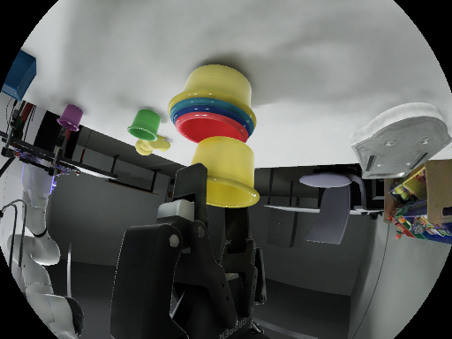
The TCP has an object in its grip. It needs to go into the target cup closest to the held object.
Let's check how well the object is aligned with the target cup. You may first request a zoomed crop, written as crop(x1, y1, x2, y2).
crop(140, 80, 310, 250)
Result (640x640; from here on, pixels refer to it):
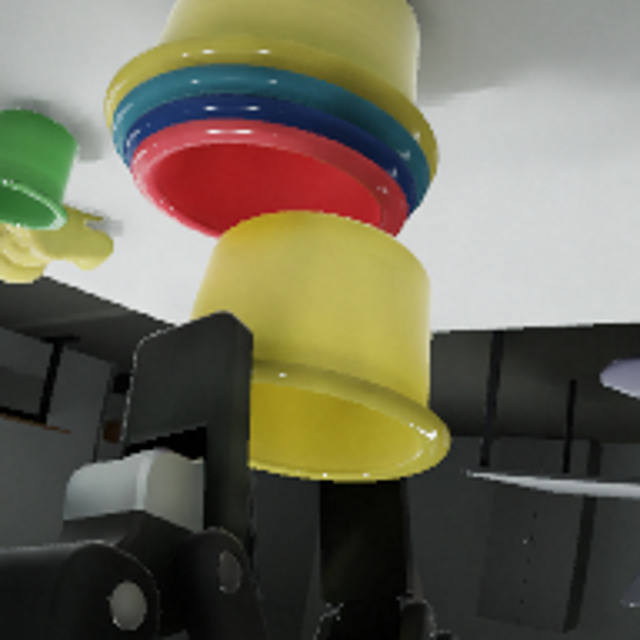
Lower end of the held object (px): (321, 275)
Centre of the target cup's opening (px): (265, 207)
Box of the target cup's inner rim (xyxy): [151, 145, 381, 252]

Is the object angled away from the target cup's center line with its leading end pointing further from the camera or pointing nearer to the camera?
Further

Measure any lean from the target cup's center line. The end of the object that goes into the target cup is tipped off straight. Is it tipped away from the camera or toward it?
away
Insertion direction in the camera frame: [0.16, -0.96, 0.23]
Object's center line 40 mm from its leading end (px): (292, 435)
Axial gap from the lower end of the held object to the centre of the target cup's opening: 15.2 mm
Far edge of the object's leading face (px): (306, 324)
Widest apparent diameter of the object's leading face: 214 px
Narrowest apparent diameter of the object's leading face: 118 px
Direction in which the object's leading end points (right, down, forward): [0.15, -0.87, 0.46]
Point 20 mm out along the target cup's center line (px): (249, 282)
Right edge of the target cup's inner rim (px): (380, 229)
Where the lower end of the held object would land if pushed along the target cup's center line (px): (331, 218)
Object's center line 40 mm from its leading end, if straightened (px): (292, 443)
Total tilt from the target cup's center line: 14°
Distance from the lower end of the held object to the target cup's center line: 16.3 mm
